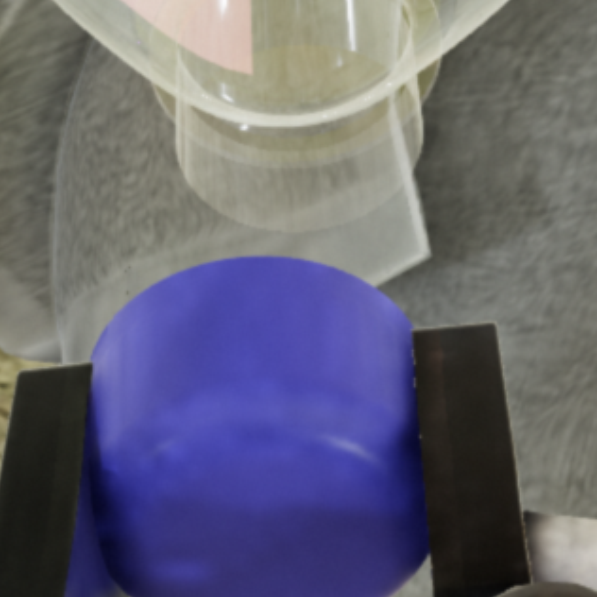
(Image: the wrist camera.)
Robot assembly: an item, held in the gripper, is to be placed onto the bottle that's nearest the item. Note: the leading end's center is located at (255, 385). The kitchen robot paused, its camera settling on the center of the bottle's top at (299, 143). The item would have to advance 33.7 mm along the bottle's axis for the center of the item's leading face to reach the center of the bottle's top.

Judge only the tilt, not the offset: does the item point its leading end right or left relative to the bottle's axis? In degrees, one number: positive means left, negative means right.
+1
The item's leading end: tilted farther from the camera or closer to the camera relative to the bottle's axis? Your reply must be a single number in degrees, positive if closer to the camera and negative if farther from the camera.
-5
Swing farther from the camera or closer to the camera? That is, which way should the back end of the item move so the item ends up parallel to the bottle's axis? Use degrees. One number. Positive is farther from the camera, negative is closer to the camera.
+5
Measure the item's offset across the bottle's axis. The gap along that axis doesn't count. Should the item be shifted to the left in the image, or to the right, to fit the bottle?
It should be shifted to the right.
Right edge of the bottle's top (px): (424, 136)
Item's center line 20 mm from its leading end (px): (264, 546)
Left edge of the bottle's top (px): (175, 149)
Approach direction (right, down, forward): [0.04, -0.76, 0.65]
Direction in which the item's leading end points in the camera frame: [0.03, -0.69, 0.72]
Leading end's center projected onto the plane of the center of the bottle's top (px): (250, 143)
